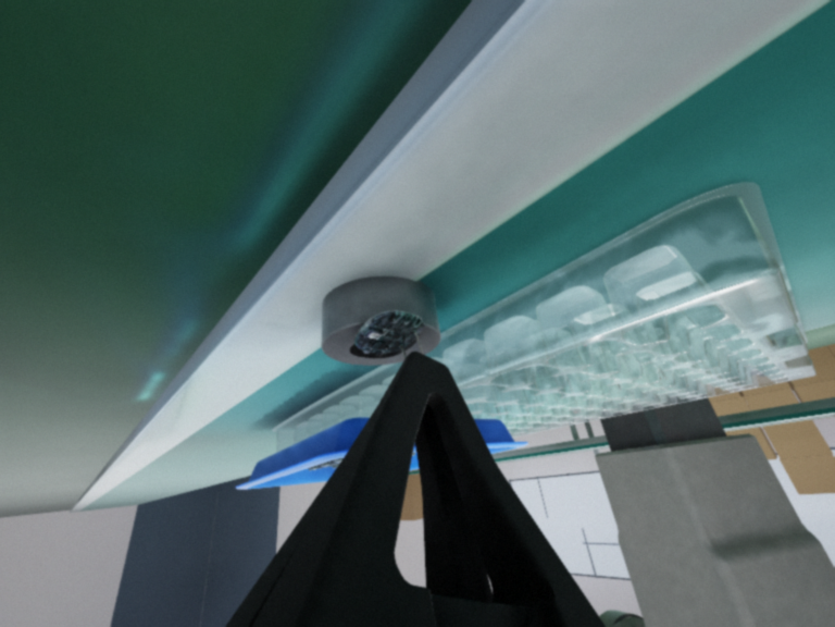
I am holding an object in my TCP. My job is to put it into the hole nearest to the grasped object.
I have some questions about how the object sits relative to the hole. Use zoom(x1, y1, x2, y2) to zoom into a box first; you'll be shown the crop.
zoom(330, 250, 490, 410)
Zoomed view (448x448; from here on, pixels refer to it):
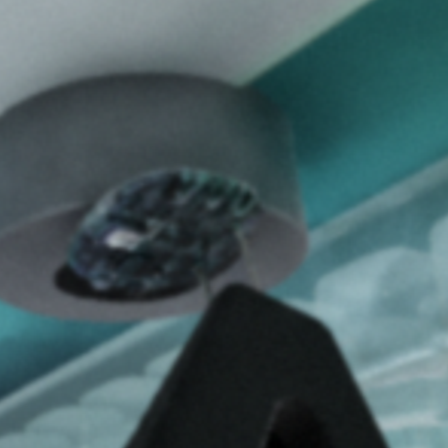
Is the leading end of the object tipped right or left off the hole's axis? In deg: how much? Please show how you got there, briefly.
Leading end at (163, 229)
10 mm back along its center line: (177, 302)
If it were straight, that would be at (170, 308)
The difference has a component of 7.3 px right
At about 8.73 px/mm, that's 7.3 / 8.73 = 0.8 mm
Its tail end leans asin(0.8 / 10) = 5° that way, so its leading end points left
So: Left, 5°
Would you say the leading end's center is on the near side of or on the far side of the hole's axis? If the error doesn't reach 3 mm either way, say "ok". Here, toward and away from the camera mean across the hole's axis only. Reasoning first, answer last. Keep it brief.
Leading end at (163, 229), hole at (145, 269)
Gap along the axis ≈ 2.0 mm
Pushed straight in, it lands at (162, 213)
Its miss has a component of 53.3 px to the near side
Scale that way ≈ 3.01 px/mm
Offset = 53.3 / 3.01 = 17.7 mm
So: Near side
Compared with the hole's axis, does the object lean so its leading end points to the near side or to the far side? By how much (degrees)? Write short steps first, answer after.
If it were straight, the object would be seen about 66° from end-on
It's seen about 58° from end-on
Its tail end leans 66 - 58 = 8° to the near side, so its leading end points to the far side
So: Far side, 8°
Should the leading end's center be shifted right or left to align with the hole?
Left
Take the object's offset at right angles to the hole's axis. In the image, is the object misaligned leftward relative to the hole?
No
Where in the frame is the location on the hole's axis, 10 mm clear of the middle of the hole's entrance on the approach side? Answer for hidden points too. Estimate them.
(150, 339)
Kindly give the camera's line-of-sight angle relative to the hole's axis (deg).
69°
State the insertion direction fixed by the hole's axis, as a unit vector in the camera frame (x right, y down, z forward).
[-0.11, -0.89, 0.44]
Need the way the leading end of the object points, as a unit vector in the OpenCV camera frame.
[-0.20, -0.80, 0.56]
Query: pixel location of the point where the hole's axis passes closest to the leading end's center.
(146, 282)
